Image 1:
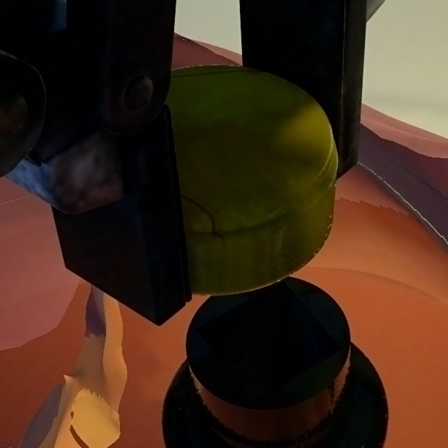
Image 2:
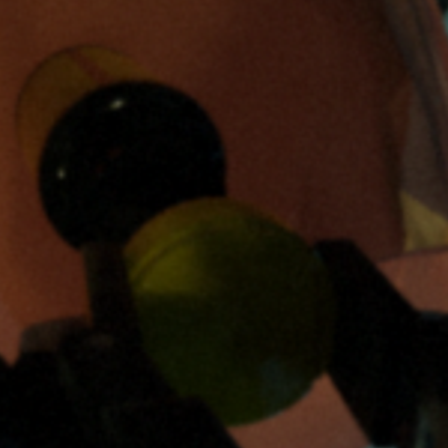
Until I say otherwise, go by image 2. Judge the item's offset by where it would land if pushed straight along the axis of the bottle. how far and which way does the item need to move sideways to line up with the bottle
2 mm left
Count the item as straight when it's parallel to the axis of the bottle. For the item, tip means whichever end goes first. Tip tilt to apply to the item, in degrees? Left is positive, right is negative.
+5°
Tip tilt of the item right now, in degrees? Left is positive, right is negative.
-5°
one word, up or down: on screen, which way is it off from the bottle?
down
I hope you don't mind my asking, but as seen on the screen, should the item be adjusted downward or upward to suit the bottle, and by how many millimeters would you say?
Upward, 7 mm
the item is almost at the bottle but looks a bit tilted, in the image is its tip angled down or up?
its tip is angled up.
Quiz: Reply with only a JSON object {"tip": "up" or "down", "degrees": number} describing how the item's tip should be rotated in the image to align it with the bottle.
{"tip": "down", "degrees": 2}
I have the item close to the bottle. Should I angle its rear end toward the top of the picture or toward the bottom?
Top
